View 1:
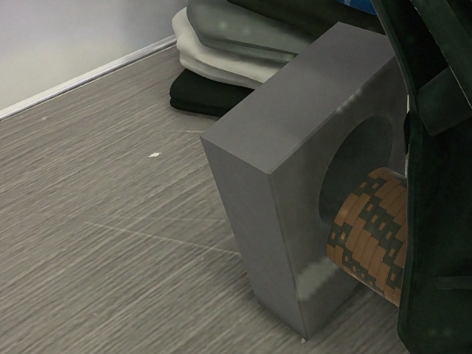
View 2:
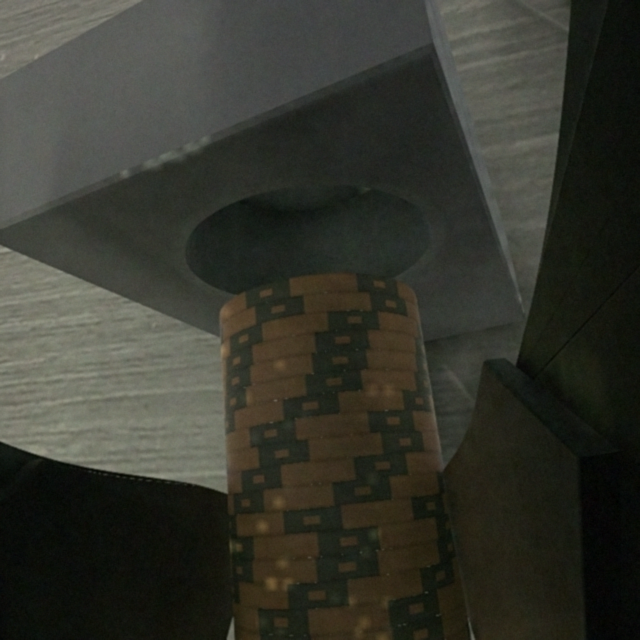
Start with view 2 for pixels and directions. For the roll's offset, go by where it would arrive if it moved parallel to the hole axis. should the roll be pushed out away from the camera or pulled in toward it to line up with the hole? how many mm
pulled in toward the camera, 15.8 mm

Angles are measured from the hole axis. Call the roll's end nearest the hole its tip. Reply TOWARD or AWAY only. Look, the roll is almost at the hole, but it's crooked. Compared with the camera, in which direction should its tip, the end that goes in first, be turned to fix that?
AWAY

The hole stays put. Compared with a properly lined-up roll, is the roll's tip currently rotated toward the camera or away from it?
The tip is rotated 2° toward the camera.

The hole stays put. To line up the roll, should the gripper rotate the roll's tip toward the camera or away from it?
Rotate the tip 2° away from the camera.
